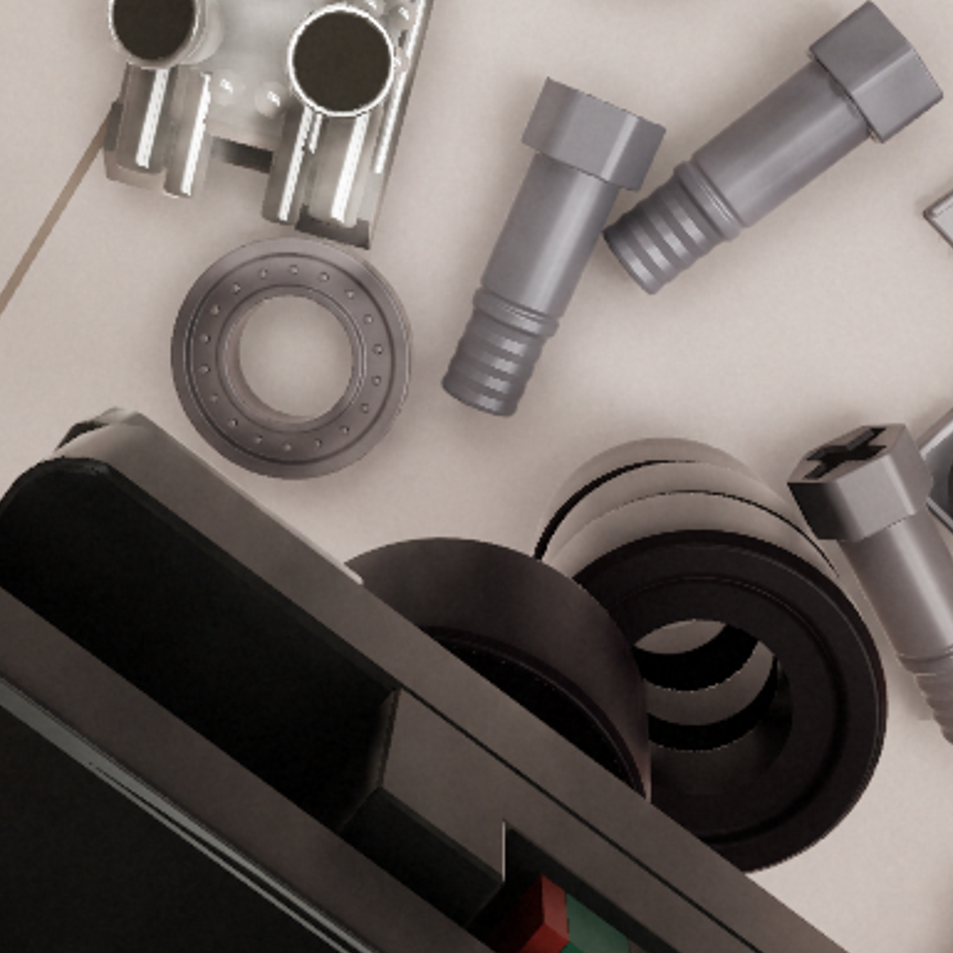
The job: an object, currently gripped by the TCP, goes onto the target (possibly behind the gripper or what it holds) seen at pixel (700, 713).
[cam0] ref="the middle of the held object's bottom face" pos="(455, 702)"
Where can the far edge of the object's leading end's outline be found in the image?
(458, 858)
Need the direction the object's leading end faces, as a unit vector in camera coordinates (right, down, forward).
[0.14, -0.33, 0.93]
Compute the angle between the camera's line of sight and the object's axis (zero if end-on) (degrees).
33.0
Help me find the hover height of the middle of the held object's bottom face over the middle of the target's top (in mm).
6.6
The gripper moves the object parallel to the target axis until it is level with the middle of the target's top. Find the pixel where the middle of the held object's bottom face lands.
(460, 683)
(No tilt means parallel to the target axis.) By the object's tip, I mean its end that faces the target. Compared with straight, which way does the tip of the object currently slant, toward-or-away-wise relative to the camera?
Toward the camera
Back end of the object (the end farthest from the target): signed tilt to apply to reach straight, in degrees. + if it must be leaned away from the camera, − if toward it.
-11.0°
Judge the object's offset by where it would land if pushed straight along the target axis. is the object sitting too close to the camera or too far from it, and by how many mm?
too close to the camera, 2.3 mm
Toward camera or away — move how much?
2.3 mm away from the camera.
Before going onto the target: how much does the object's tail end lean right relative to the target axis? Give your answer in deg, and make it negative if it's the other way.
-1.5
